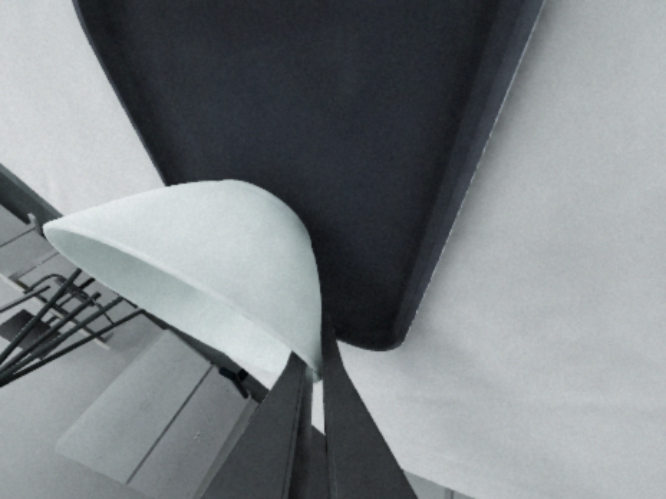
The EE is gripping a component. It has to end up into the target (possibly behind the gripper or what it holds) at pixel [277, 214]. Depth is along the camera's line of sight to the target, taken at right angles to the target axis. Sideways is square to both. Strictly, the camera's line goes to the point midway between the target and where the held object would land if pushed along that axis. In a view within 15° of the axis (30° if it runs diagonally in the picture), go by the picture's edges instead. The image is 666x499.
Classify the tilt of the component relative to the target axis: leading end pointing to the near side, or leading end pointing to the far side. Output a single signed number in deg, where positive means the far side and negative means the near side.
-6

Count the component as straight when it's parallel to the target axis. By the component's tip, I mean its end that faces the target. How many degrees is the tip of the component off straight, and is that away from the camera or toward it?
6°, toward the camera

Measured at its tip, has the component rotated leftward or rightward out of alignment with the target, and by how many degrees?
Leftward, 8°

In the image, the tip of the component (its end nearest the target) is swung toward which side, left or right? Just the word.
left

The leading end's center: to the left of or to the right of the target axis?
Left

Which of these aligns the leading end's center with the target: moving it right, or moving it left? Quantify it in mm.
Right, 2.2 mm

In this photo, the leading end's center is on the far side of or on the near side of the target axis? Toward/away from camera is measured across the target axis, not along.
Far side

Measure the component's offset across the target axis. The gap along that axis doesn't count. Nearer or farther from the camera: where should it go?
nearer
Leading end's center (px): [258, 229]
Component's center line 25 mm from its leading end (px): [234, 266]
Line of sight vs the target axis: 47°
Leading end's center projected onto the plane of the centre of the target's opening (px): [264, 222]
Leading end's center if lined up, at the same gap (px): [270, 222]
